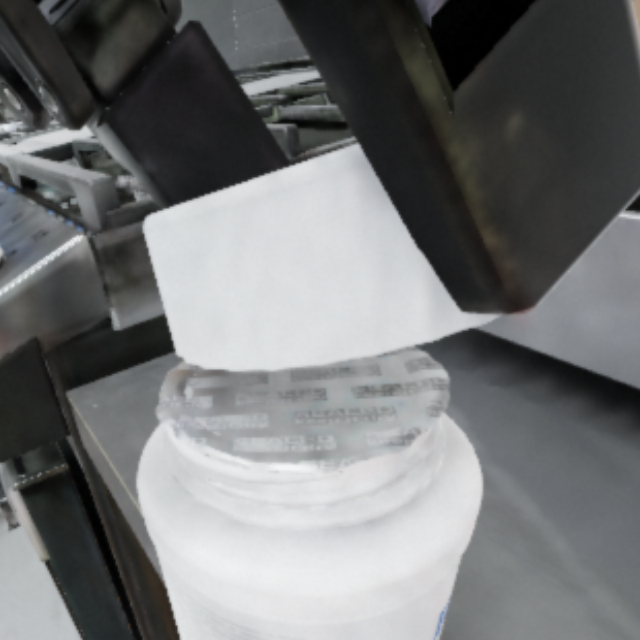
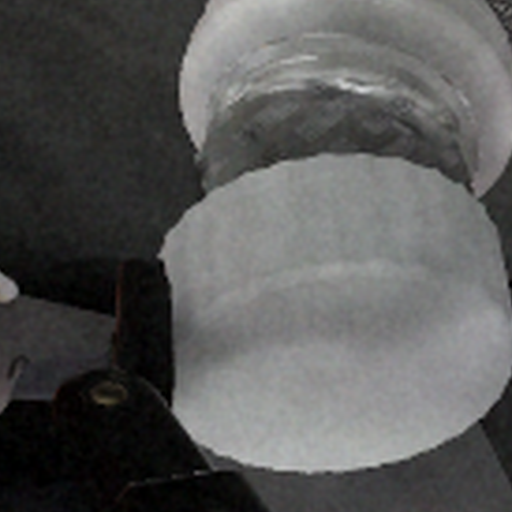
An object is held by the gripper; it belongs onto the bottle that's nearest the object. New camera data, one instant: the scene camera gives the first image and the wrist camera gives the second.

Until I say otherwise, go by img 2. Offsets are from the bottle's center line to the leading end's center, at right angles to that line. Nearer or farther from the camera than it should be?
farther
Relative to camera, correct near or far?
Near
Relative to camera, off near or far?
Far
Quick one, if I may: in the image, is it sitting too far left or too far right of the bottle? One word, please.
right
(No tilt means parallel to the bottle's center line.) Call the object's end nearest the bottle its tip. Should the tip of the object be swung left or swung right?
It should be swung right.
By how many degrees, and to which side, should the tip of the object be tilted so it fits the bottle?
14° to the right
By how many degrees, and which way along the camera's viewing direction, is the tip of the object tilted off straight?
2° away from the camera
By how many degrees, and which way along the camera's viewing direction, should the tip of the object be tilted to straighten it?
2° toward the camera
